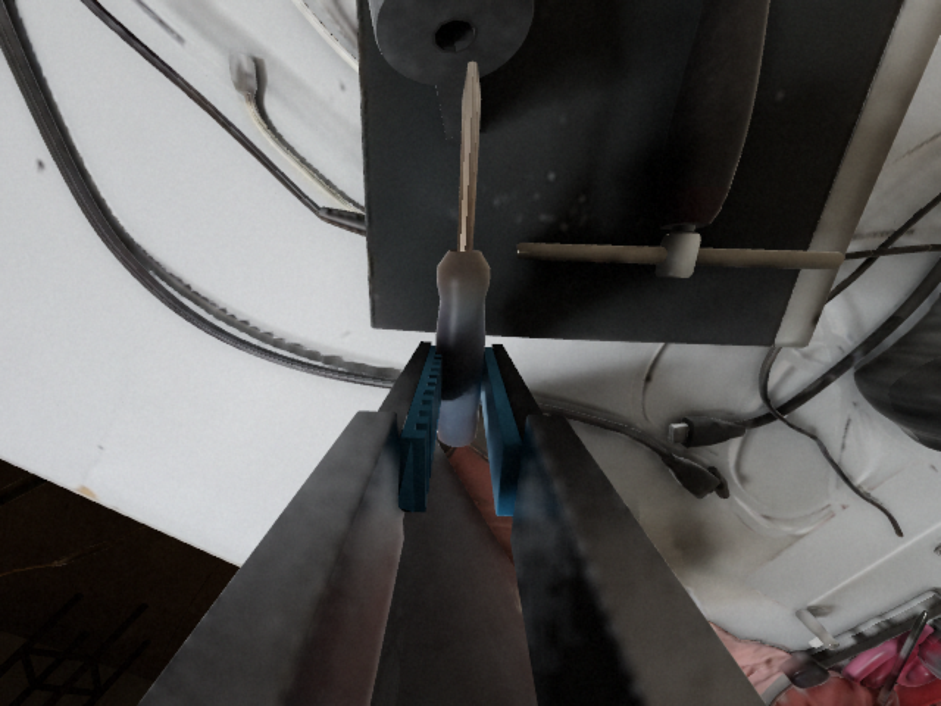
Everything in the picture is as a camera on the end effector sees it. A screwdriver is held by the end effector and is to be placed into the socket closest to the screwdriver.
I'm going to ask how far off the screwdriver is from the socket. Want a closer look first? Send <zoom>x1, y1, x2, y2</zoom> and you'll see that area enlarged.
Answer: <zoom>350, 0, 590, 240</zoom>
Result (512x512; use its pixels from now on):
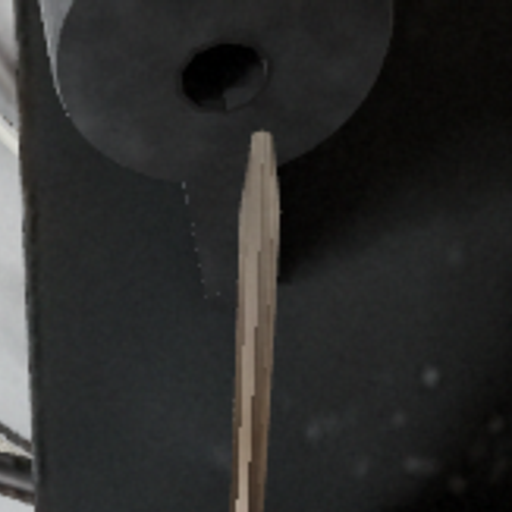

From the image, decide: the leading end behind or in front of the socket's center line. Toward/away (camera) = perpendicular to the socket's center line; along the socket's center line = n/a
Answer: behind

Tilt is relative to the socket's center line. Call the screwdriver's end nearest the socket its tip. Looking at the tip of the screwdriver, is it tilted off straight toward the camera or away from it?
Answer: Toward

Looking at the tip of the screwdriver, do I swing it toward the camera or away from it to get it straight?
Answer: Away

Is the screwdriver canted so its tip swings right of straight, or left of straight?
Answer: Right

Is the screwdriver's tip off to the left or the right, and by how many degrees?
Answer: The right, 11°

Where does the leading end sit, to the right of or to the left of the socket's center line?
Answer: right

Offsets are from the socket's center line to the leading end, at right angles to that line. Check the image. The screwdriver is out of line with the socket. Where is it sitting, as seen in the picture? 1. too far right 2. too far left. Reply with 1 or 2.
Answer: 1
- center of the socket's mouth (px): (223, 78)
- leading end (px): (263, 129)
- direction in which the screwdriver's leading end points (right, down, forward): [0.05, -0.89, -0.45]
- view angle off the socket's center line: 59°
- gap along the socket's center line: 3.2 mm
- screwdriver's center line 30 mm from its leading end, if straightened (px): (297, 475)
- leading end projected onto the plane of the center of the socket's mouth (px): (258, 86)
